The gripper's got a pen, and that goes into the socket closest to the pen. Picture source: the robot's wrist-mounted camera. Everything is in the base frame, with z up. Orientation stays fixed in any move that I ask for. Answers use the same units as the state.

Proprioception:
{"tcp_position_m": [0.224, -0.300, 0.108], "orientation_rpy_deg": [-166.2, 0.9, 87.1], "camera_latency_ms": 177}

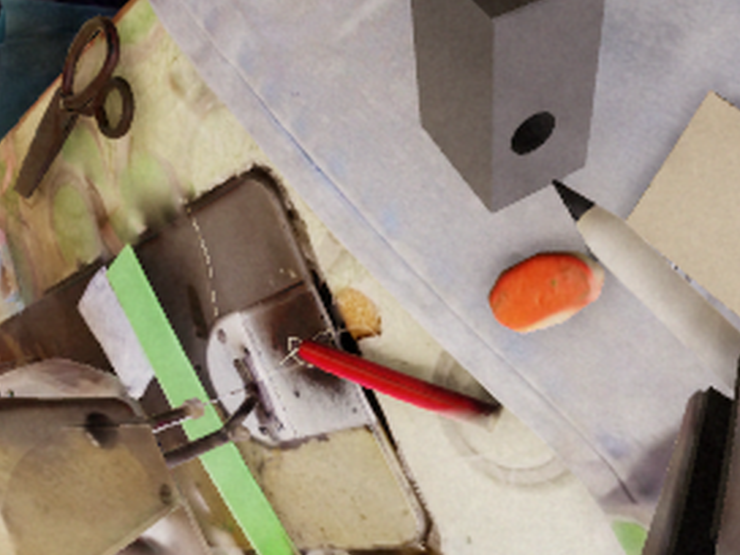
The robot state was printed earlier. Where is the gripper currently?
[0.224, -0.300, 0.108]

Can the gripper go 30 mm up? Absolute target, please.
[0.224, -0.300, 0.138]
